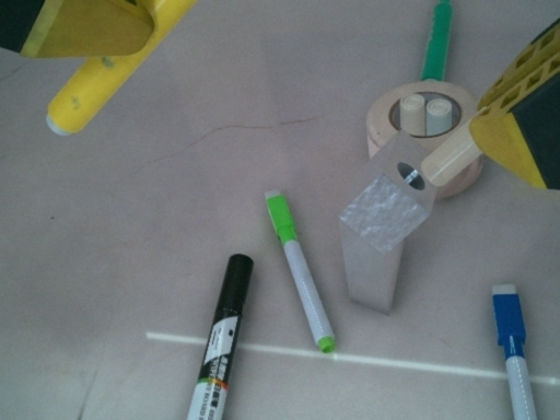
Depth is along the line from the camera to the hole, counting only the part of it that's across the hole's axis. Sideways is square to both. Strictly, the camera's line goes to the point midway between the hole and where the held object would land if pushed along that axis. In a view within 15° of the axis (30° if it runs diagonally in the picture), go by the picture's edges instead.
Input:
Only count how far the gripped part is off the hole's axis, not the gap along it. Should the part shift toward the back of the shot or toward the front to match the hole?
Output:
Toward the front

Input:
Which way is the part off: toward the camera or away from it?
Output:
Away from the camera, 3.4 mm.

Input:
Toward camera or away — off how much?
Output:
3.4 mm away from the camera.

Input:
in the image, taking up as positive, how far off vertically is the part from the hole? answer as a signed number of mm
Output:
-6.0 mm

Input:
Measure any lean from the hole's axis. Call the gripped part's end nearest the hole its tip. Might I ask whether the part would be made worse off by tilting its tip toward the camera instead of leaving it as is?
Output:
No

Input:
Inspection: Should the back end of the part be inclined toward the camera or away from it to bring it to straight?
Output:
The back end should be inclined 11° away from the camera.
